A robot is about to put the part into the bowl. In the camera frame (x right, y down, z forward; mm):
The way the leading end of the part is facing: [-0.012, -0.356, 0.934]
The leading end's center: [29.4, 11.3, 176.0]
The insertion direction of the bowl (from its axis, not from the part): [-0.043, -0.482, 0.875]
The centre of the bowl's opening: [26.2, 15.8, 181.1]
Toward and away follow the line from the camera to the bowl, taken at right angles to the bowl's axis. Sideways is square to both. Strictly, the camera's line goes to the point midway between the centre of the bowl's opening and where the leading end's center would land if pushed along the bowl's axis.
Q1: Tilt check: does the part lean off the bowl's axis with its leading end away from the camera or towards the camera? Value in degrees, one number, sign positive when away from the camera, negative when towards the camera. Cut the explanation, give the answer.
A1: 8.1
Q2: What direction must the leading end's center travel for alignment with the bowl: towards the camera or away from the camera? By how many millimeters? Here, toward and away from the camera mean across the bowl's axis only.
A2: 5 mm away
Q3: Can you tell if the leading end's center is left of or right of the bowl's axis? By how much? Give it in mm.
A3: 5 mm right
